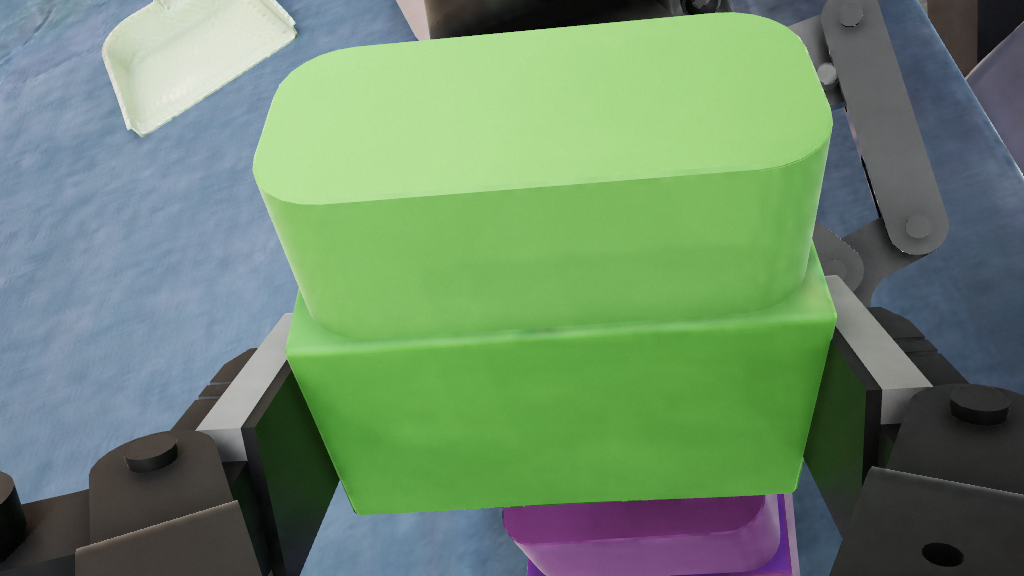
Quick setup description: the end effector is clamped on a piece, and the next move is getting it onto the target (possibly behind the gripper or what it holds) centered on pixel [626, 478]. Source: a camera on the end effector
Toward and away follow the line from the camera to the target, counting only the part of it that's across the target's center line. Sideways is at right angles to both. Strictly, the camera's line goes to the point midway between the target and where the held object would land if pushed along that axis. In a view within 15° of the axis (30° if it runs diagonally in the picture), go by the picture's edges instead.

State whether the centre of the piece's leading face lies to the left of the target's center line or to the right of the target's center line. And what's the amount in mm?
3.3 mm right
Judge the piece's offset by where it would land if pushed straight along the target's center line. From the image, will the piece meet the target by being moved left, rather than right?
Yes
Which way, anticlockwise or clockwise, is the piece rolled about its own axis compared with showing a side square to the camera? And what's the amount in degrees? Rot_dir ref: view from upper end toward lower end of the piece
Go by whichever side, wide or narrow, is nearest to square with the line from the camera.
2.5° clockwise
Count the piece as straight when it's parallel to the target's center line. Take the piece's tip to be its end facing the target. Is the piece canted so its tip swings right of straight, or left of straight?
Left
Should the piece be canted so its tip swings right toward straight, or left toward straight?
Right
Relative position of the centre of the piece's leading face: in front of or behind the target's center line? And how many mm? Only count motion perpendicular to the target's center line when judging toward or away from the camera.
11.1 mm in front
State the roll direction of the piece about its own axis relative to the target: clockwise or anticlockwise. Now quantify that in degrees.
6.4° anticlockwise
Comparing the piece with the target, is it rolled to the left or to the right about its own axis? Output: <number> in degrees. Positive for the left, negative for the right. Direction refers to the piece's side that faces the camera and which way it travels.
-6.4
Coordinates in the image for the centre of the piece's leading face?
[564, 336]
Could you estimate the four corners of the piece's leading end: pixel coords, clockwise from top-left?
[395, 222], [726, 197], [797, 494], [354, 516]
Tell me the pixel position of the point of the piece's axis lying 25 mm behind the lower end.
[553, 227]
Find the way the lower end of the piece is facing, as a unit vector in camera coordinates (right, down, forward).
[0.11, 0.68, 0.72]
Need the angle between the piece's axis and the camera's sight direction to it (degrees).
40.3
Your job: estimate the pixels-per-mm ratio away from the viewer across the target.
3.8
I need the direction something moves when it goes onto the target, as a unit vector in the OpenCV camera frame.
[0.36, 0.61, 0.71]
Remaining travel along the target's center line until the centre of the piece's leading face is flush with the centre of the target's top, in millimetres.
67.2 mm
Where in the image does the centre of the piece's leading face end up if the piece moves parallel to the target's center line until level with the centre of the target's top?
[661, 509]
